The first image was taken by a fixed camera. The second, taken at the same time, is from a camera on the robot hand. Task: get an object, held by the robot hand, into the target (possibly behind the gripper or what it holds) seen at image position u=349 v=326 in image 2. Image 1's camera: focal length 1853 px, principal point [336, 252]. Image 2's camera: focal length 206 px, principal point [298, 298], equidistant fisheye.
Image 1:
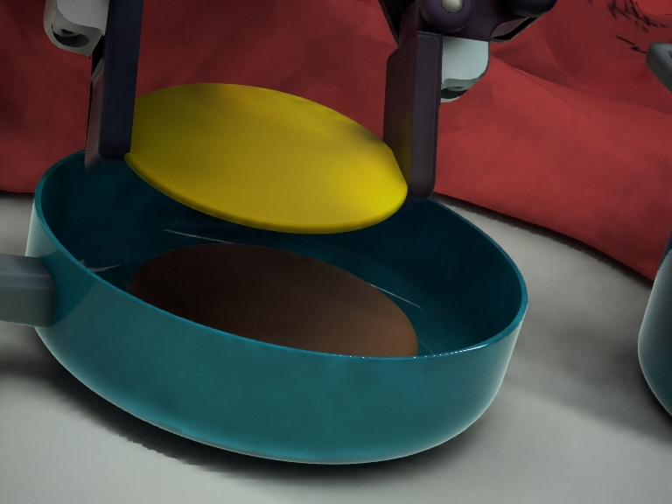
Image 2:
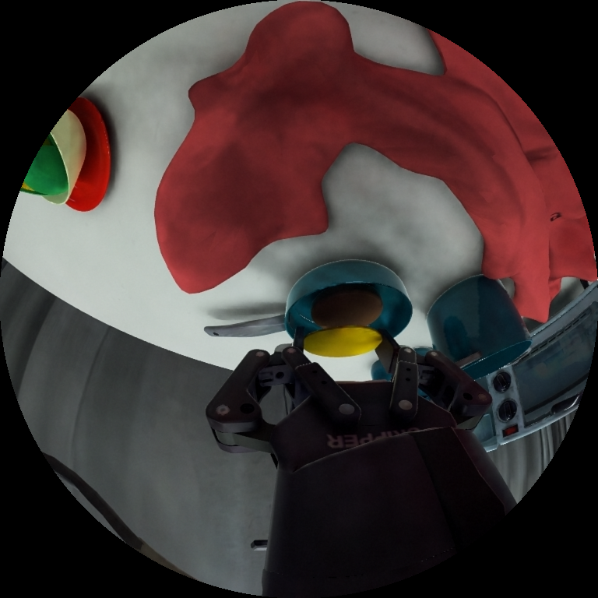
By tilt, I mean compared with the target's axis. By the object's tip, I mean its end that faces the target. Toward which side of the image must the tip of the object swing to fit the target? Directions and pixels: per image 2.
Left

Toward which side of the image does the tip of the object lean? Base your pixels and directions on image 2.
Right

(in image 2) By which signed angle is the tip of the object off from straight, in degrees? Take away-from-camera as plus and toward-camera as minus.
-4°

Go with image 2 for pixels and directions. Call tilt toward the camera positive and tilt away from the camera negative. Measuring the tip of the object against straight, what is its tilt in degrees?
+4°

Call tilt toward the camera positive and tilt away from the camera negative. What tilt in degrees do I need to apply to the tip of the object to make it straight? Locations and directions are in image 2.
-4°

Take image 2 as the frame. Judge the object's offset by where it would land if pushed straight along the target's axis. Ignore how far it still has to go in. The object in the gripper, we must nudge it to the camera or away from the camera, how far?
Away from the camera, 4.6 mm.

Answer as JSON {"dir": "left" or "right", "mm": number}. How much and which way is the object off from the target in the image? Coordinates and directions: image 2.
{"dir": "left", "mm": 7.5}
